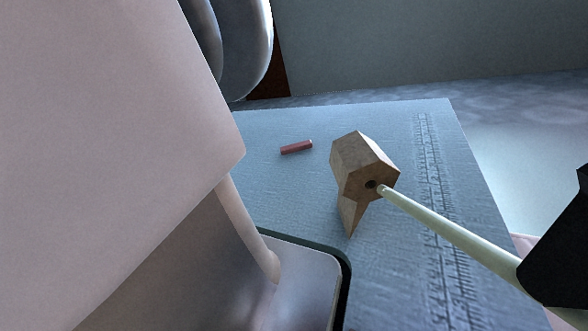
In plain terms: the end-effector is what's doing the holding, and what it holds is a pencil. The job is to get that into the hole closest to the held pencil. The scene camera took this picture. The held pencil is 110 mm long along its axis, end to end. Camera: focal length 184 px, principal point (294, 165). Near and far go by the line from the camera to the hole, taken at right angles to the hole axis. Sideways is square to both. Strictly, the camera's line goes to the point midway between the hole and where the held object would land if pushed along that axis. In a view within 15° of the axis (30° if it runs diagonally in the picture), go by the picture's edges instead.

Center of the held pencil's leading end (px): (381, 189)
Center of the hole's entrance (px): (370, 184)
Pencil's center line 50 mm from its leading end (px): (439, 224)
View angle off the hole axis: 49 deg
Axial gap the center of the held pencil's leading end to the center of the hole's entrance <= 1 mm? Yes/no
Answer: No
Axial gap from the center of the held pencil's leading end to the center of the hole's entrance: 8 mm
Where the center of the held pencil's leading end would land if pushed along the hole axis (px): (376, 181)
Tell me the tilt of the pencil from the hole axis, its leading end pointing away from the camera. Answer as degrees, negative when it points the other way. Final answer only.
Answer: 23
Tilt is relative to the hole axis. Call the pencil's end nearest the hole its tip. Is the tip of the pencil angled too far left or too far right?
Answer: Too far left
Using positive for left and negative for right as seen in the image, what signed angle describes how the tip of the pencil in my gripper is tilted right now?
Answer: 13°
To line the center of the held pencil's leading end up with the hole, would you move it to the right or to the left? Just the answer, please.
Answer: Left
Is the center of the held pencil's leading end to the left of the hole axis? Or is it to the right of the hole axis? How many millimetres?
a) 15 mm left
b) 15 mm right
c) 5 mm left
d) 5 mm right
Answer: d
